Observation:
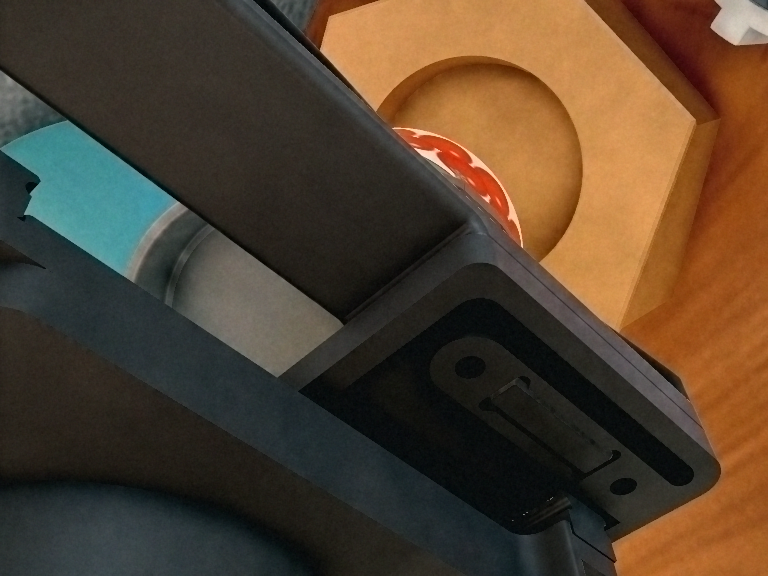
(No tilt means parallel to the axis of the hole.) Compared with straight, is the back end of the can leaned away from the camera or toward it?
Toward the camera
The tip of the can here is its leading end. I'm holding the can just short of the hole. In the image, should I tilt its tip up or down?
Down
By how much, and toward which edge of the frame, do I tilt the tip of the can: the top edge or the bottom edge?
10° toward the bottom edge
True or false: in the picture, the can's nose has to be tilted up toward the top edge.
False
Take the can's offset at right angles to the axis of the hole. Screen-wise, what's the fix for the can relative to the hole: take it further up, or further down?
Take it further up on the screen.
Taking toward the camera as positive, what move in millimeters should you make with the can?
10.9 mm
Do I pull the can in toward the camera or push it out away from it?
Pull it in toward the camera, 10.9 mm.
